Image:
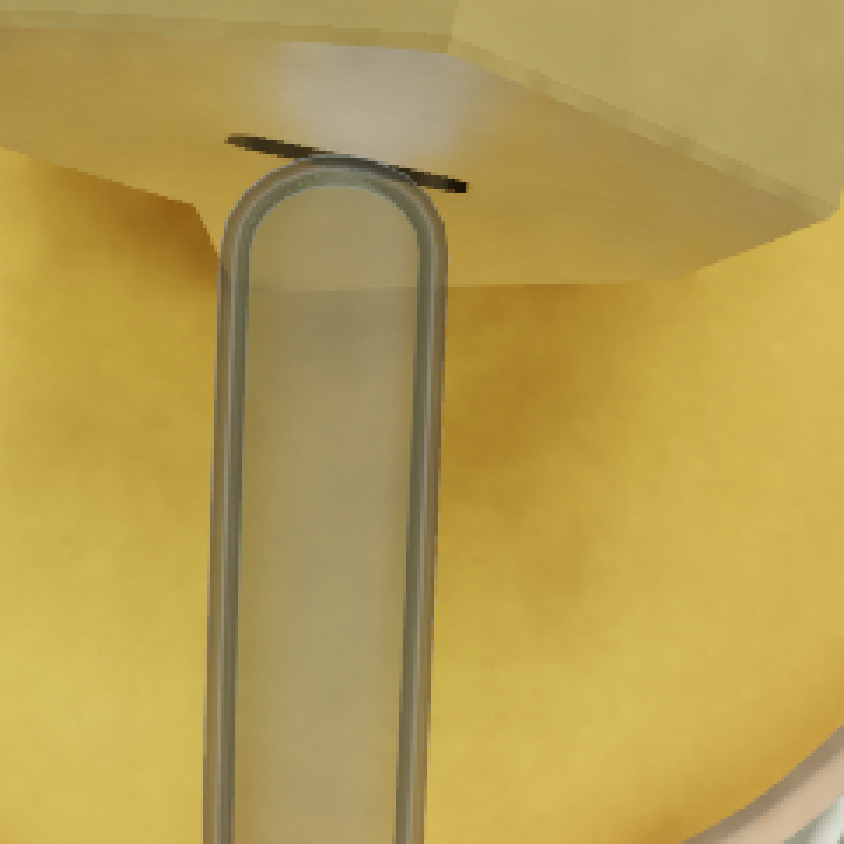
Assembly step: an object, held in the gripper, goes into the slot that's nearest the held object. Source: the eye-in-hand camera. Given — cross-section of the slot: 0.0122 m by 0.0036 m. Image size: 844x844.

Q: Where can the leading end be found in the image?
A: (338, 156)

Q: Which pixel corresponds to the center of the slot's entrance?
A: (349, 163)

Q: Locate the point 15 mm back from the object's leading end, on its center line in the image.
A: (326, 468)

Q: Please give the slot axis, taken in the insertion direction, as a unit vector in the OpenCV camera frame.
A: [0.18, -0.98, -0.05]

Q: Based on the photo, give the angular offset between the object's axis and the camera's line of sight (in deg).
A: 76.4

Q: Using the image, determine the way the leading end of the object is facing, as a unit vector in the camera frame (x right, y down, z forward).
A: [0.03, -1.00, -0.03]

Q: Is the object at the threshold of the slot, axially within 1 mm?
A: Yes

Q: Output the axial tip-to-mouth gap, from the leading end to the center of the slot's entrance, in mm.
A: 0

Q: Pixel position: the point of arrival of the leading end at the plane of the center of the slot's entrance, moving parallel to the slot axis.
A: (339, 150)

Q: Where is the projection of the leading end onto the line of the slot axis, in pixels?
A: (348, 168)

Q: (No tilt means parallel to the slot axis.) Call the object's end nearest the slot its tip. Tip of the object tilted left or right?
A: Left

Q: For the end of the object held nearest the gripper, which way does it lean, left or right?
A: right

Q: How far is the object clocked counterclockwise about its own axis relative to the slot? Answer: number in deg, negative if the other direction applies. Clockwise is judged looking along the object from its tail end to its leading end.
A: 13.3

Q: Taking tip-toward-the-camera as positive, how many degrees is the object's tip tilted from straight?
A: -1.6 degrees

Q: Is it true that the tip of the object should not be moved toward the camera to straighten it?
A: No

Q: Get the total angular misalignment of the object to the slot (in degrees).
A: 8.6
